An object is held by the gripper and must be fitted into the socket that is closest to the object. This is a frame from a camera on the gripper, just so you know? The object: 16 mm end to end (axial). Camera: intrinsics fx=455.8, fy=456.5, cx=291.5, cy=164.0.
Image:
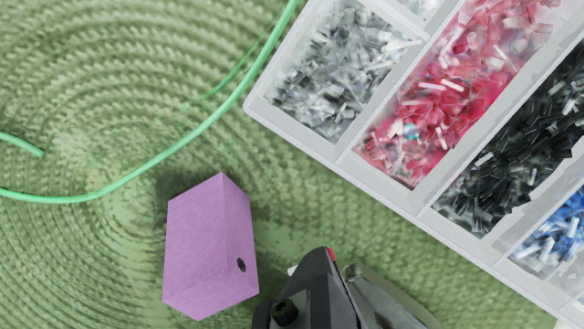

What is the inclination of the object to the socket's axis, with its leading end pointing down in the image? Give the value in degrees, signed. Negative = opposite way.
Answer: -0.2
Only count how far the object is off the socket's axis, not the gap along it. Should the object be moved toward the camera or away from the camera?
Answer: away from the camera
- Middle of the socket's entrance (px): (241, 264)
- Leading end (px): (288, 272)
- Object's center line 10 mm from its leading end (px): (316, 260)
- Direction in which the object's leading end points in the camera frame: [-0.85, 0.45, 0.27]
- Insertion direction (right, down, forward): [-0.85, 0.45, 0.26]
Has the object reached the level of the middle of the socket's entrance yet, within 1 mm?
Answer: No
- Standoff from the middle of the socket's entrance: 18.9 mm
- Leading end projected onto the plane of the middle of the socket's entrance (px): (239, 295)
